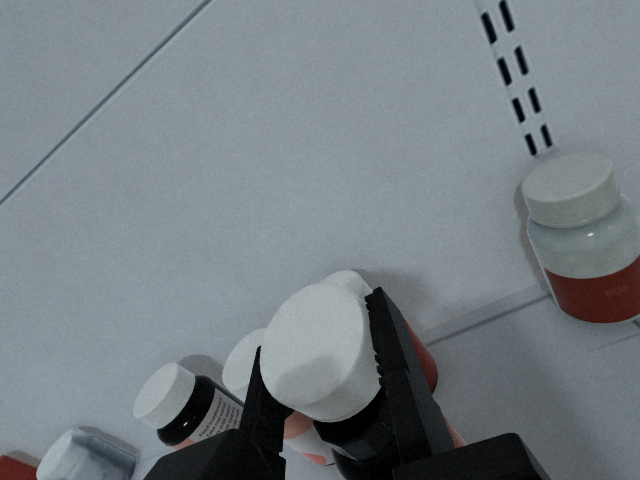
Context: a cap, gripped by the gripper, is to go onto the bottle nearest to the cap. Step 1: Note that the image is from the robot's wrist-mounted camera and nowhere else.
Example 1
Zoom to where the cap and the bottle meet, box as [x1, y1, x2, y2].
[230, 200, 510, 480]
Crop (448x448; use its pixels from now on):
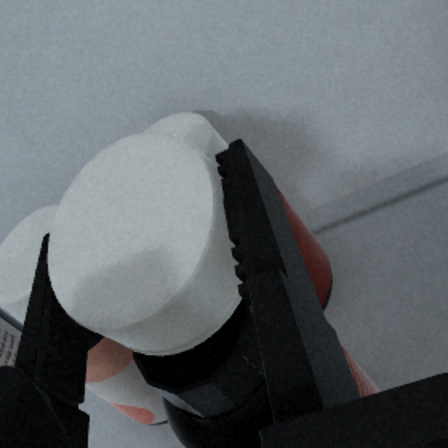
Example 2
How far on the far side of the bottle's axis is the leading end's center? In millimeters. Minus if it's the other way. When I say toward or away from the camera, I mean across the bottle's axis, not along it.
-16.2
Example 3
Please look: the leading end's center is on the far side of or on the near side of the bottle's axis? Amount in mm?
16.2 mm to the near side
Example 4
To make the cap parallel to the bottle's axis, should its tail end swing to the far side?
yes
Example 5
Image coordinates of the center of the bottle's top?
(188, 318)
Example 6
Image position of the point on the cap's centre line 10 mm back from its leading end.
(145, 234)
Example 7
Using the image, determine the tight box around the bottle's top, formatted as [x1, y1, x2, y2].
[132, 256, 249, 392]
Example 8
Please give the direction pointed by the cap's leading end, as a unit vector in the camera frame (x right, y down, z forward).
[0.56, 0.55, 0.62]
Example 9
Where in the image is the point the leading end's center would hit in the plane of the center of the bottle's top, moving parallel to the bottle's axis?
(242, 322)
